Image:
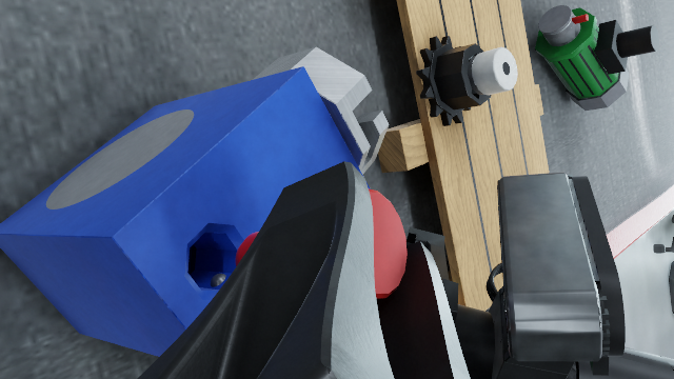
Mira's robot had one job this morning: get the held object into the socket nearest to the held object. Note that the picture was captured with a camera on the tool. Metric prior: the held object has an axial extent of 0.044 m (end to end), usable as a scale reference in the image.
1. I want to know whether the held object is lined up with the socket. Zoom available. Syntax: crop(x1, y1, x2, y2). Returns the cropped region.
crop(130, 89, 420, 379)
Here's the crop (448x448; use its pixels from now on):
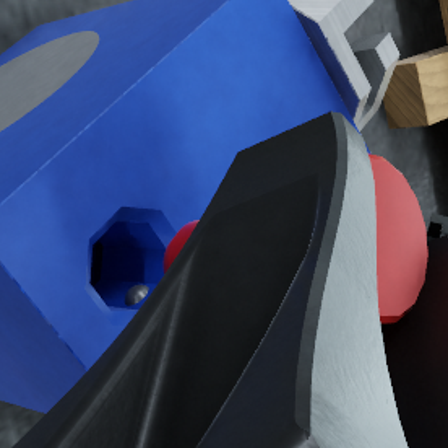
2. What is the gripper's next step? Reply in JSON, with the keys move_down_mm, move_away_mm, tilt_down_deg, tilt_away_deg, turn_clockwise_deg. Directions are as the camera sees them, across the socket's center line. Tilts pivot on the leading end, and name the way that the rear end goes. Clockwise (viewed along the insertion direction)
{"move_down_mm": 0.4, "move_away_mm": -2.2, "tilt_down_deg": 8, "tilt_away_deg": -5, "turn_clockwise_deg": 0}
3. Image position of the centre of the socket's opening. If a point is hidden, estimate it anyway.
(137, 266)
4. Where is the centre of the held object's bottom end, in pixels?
(187, 267)
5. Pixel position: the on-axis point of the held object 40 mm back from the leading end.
(363, 239)
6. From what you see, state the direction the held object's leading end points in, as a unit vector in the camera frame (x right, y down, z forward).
[-0.77, 0.18, 0.61]
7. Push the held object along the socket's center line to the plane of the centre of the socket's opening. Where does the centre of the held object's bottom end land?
(147, 264)
